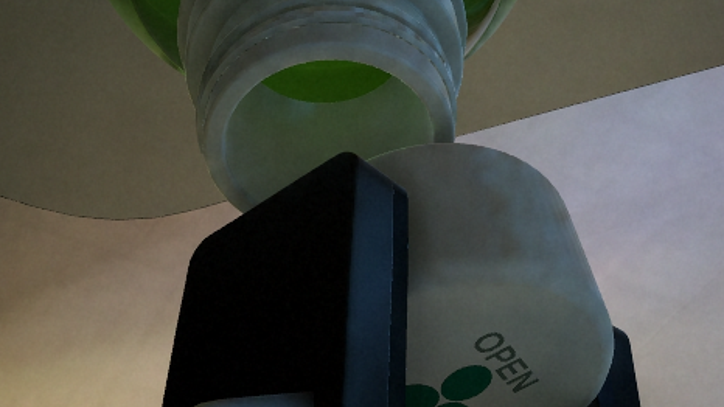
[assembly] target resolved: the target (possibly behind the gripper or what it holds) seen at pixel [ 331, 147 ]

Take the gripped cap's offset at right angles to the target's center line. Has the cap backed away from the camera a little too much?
Yes
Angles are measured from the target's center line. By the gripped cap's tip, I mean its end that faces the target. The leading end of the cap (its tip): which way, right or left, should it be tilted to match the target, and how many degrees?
Right, 4°
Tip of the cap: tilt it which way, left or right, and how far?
4° to the right
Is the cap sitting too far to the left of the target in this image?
No
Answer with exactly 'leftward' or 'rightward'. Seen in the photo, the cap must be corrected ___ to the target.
leftward
